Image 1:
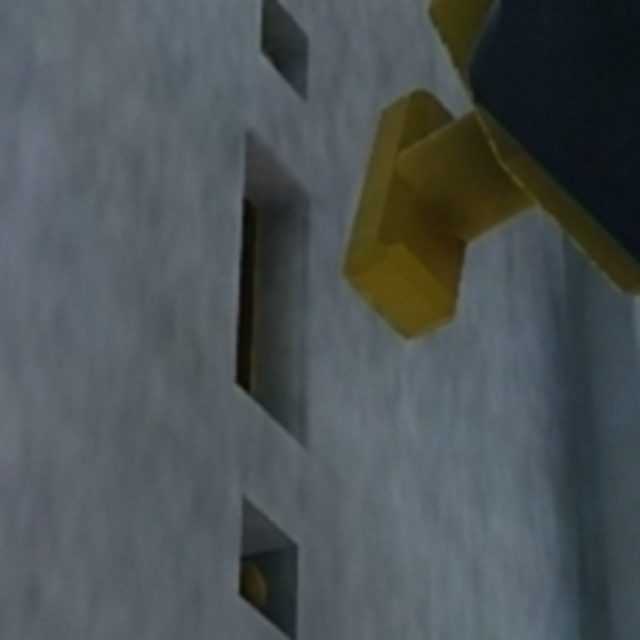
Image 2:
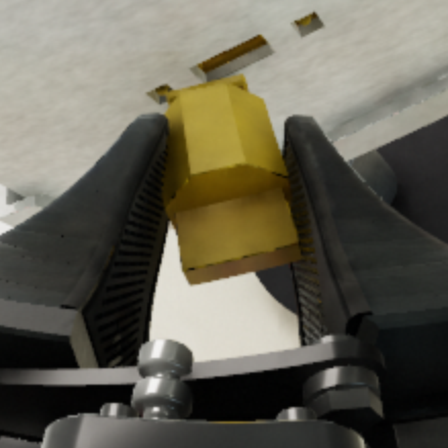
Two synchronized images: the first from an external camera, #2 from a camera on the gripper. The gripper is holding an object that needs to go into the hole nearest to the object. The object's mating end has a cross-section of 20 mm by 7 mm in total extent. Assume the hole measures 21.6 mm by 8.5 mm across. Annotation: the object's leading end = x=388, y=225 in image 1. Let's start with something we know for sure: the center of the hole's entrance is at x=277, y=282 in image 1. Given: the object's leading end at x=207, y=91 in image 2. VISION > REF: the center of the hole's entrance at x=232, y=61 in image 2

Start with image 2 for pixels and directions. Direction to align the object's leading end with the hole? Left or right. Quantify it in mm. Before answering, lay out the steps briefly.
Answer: Leading end at x=207, y=91, hole at x=232, y=61
Gap along the axis ≈ 12.7 mm
Pushed straight in, it lands at x=201, y=53
Its miss has a component of 29.2 px left
Scale that way ≈ 3.72 px/mm
Offset = 29.2 / 3.72 = 7.8 mm
Answer: right, 7.8 mm
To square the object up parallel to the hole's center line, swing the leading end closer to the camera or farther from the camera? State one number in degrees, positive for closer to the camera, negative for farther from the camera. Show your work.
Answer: If it were straight, the object would be seen about 53° from end-on
It's seen about 39° from end-on
Its back end leans 53 - 39 = 14° closer to the camera, so its leading end points farther from the camera
Answer: 14
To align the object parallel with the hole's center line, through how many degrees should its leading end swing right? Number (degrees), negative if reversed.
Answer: 2
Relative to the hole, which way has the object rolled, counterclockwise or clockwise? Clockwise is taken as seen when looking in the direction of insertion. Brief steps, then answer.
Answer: Across its leading end, its midline runs from x=168, y=100 to x=246, y=81
Matched to the hole, that would run from x=174, y=109 to x=241, y=71
So it's rolled about 21° clockwise
Answer: clockwise
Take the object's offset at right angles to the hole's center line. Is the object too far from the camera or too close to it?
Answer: Too close to the camera, by 5.6 mm.
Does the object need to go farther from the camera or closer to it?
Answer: Farther from the camera, by 5.6 mm.
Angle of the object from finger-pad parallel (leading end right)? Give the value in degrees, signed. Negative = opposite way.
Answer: -9
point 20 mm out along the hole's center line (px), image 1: x=552, y=203
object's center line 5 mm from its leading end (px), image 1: x=452, y=187
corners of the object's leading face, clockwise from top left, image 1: x=372, y=110, x=439, y=182, x=405, y=354, x=329, y=274
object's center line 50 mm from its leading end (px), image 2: x=241, y=255
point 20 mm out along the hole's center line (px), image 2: x=244, y=121
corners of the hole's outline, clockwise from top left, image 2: x=190, y=69, x=259, y=35, x=274, y=53, x=207, y=85
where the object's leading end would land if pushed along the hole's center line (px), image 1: x=214, y=276
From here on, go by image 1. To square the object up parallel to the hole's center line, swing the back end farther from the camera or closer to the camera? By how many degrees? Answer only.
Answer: farther, 5°
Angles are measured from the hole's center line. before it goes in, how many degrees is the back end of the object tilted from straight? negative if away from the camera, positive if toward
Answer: +5°
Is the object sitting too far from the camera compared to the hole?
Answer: No
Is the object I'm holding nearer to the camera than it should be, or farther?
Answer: It's nearer than it should be.
